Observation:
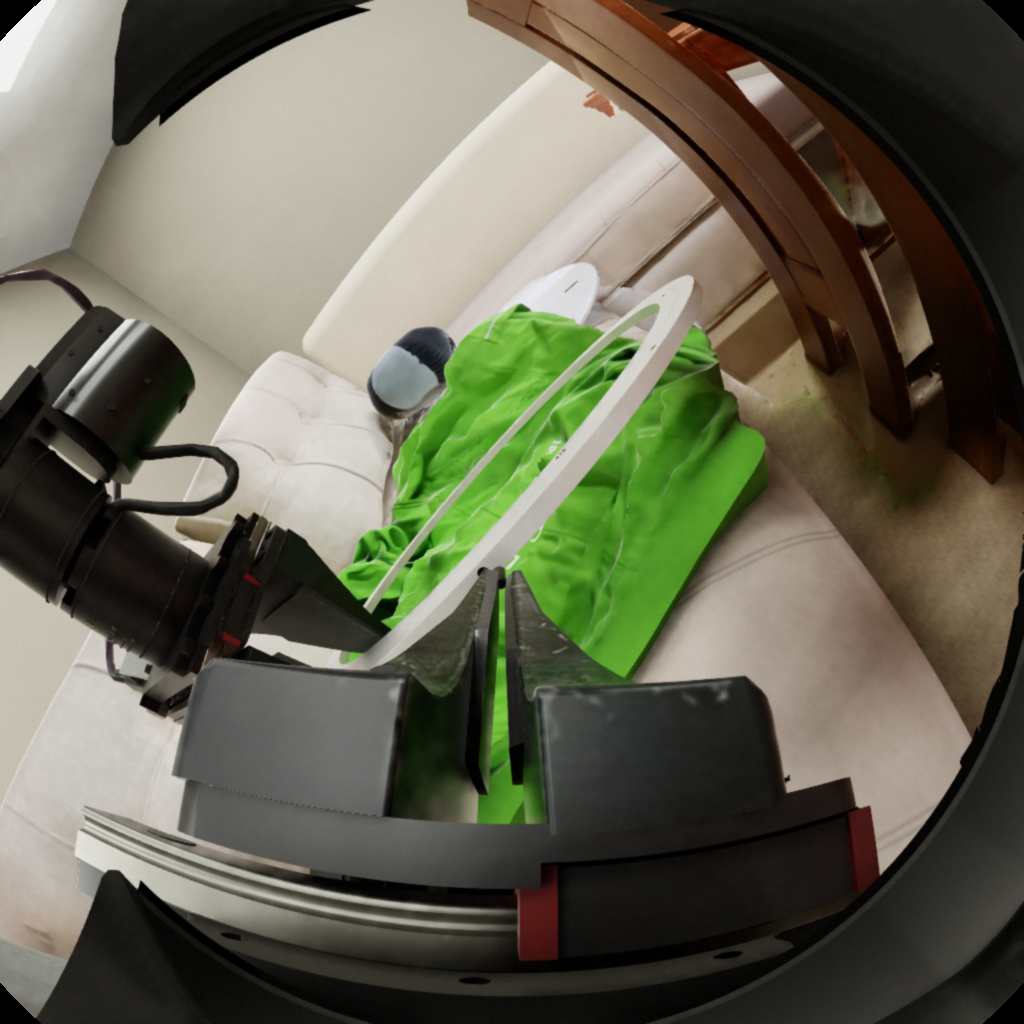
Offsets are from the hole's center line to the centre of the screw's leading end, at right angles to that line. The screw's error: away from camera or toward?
Toward the camera.
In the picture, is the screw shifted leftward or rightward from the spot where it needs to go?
It's shifted rightward.
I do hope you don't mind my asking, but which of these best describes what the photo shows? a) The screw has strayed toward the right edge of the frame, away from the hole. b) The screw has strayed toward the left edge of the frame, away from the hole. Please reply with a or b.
a
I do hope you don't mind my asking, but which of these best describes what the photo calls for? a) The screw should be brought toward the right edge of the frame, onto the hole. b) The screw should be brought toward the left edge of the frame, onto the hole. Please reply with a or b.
b
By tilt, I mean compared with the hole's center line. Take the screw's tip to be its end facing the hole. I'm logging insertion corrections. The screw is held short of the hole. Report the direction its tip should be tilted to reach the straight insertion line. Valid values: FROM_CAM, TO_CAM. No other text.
FROM_CAM
